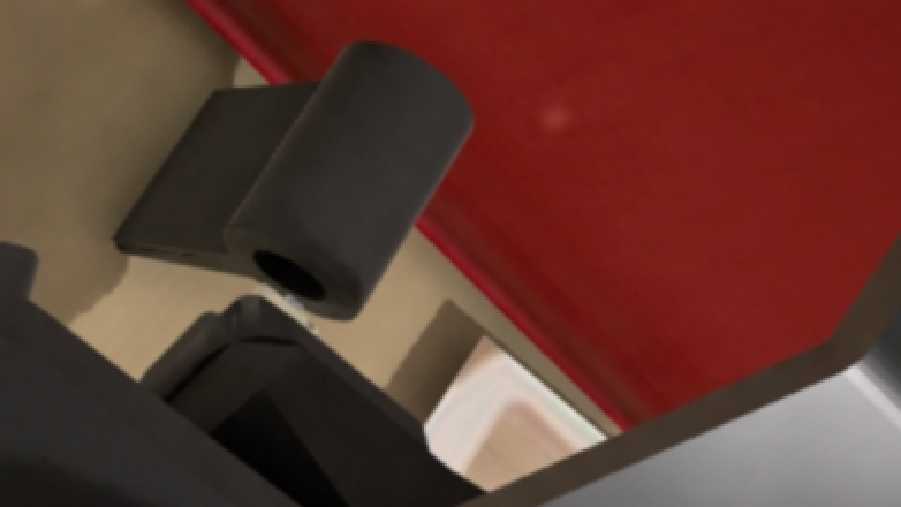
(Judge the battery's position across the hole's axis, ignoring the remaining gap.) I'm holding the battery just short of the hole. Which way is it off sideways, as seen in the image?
Right.
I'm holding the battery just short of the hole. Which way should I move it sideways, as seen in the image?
Left.
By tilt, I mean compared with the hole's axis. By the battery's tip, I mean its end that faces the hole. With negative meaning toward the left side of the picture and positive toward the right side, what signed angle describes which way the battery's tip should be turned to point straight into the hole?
-7°
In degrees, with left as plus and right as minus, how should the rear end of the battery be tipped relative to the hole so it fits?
-7°
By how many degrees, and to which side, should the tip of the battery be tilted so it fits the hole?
7° to the left
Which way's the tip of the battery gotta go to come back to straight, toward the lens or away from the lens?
Away
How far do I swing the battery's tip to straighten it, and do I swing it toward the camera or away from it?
18°, away from the camera
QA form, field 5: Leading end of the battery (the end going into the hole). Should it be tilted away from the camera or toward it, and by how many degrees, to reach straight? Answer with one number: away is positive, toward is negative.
18°
